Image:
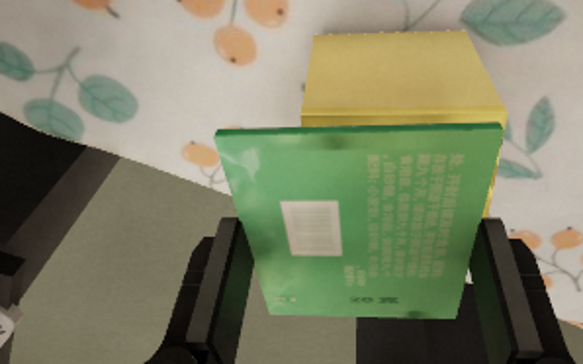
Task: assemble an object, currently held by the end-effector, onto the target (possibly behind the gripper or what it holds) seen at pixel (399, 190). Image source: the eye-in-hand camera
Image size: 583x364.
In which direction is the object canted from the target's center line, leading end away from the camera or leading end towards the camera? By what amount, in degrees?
towards, 7°
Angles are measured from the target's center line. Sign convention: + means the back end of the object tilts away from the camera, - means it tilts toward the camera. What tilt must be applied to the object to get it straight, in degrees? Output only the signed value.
-7
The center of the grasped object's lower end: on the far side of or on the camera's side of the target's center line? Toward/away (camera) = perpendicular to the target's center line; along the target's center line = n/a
camera's side
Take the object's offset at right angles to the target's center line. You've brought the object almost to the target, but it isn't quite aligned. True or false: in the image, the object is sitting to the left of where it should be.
True
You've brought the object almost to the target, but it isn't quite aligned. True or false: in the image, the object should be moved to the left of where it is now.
False
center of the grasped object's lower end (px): (357, 236)
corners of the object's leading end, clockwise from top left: (212, 125), (501, 120), (454, 310), (271, 307)
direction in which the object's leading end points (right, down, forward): [0.05, -0.64, 0.76]
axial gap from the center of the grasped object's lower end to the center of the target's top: 32.9 mm
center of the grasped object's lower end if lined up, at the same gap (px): (407, 263)
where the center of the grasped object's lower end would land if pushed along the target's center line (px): (357, 166)
